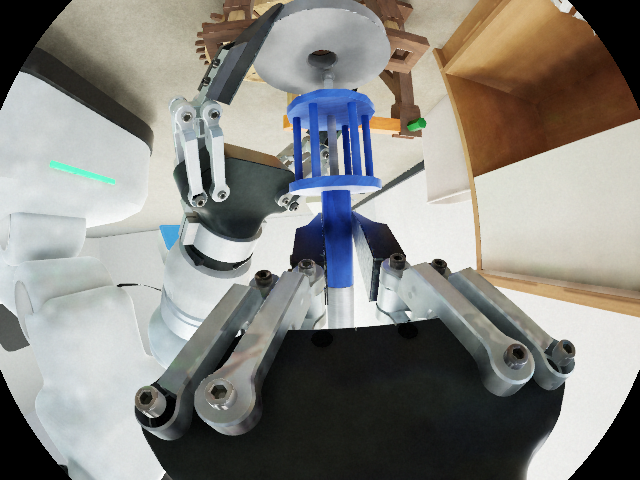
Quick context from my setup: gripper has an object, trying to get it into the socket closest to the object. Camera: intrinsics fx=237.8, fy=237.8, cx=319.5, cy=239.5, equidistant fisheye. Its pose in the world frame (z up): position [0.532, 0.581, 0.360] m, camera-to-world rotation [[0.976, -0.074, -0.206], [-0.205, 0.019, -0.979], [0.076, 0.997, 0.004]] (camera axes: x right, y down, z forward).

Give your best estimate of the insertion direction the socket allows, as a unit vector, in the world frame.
[0.00, 0.00, -1.00]
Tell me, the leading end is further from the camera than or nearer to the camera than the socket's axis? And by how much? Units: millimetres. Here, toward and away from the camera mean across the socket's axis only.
9.4 mm further
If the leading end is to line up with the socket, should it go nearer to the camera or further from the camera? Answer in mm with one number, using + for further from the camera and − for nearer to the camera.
-9.4
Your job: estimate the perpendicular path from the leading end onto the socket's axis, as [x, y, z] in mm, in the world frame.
[-1.1, 9.6, 0.0]
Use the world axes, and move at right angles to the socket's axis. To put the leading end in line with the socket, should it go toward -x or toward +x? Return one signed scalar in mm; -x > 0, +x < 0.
1.1
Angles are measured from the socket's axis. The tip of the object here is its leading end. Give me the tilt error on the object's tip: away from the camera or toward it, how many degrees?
Toward the camera, 6°
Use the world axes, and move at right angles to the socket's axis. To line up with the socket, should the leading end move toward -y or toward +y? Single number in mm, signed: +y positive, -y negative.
9.6
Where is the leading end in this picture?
(327, 71)
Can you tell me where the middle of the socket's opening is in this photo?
(322, 60)
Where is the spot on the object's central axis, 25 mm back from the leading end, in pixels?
(330, 105)
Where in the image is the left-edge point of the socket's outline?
(307, 61)
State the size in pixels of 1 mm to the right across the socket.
1.7
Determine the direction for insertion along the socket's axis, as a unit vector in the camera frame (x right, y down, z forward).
[-0.08, -1.00, 0.00]
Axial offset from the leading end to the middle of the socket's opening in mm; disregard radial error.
2.1 mm
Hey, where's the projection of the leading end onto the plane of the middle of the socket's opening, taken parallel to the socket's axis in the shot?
(327, 69)
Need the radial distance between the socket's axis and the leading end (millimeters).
9.6
